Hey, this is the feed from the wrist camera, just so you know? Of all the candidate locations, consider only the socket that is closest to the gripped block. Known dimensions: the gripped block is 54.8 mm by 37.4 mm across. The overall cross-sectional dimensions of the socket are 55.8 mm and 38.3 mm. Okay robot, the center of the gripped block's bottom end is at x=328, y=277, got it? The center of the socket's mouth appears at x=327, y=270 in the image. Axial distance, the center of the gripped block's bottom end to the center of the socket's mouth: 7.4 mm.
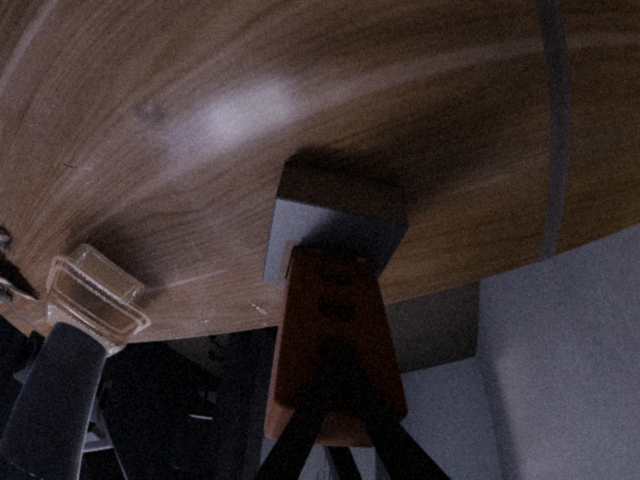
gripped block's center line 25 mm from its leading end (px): x=329, y=301
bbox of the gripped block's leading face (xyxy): [285, 246, 373, 303]
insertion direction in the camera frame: [0.04, -0.69, 0.72]
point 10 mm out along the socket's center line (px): x=327, y=281
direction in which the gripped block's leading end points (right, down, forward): [0.00, -0.49, 0.87]
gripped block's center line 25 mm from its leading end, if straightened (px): x=327, y=308
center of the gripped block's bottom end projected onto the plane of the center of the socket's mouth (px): x=328, y=269
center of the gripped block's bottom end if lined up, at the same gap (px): x=327, y=278
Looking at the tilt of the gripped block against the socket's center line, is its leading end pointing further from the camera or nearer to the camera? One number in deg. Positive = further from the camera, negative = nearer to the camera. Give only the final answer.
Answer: 14
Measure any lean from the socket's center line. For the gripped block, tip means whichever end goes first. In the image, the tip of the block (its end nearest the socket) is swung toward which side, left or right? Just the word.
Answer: left
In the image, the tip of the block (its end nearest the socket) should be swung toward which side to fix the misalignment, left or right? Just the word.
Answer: right
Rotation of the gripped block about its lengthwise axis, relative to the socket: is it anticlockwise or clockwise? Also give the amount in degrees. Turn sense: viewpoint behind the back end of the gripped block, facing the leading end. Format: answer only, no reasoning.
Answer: 1° clockwise
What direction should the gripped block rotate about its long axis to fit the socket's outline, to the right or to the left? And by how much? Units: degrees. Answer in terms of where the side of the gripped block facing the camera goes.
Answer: 1° left
